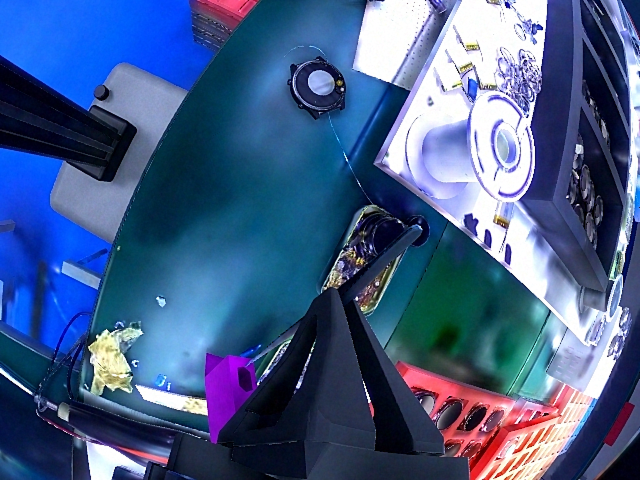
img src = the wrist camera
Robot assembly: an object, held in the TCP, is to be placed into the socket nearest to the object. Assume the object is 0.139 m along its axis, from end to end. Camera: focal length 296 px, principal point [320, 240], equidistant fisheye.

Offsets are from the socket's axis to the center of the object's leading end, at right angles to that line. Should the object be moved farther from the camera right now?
No
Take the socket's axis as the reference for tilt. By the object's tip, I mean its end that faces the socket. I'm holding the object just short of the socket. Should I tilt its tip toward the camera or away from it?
Toward the camera.
